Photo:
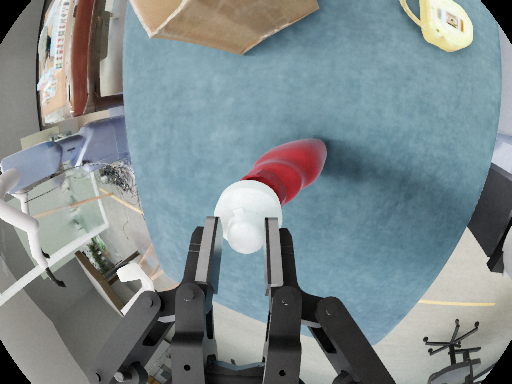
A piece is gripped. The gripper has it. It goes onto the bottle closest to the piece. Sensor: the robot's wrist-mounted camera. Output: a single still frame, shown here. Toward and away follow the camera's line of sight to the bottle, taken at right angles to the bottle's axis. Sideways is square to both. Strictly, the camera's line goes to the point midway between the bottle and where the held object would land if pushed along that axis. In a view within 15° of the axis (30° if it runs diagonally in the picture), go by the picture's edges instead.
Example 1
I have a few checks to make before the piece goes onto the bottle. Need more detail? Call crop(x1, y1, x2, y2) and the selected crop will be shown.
crop(180, 130, 310, 260)
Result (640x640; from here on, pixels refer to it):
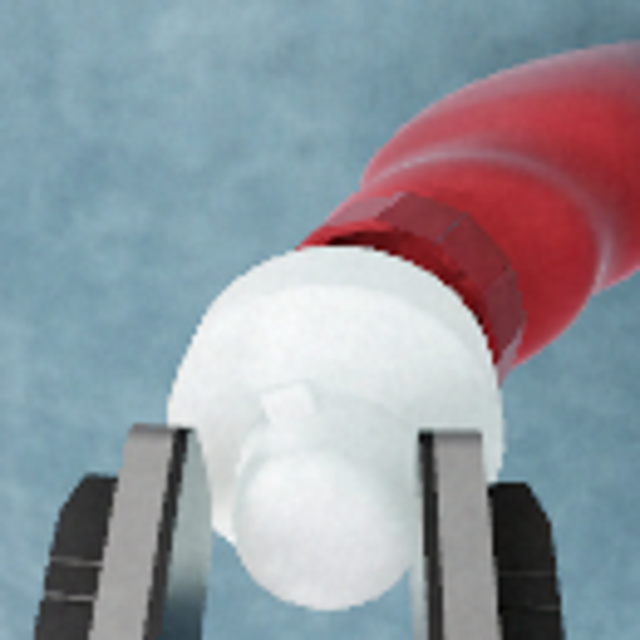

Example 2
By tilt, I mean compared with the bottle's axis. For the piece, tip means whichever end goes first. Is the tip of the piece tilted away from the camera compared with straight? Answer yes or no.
yes

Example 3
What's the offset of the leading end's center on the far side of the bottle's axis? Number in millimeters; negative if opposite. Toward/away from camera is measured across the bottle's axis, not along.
2

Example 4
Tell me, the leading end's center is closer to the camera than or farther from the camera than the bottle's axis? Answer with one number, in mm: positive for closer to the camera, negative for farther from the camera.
-2

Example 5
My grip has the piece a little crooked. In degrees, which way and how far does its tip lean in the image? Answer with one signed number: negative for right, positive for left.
16°

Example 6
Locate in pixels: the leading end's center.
(340, 391)

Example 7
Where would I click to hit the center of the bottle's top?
(378, 340)

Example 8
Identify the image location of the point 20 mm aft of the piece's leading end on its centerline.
(331, 469)

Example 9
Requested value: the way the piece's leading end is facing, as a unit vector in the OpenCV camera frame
[0.02, -0.38, 0.92]

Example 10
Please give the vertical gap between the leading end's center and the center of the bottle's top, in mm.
12

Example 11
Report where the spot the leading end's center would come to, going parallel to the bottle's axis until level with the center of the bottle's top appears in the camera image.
(374, 354)

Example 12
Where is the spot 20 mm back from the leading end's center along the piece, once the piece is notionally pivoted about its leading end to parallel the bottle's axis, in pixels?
(268, 467)

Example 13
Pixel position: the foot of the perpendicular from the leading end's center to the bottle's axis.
(343, 376)
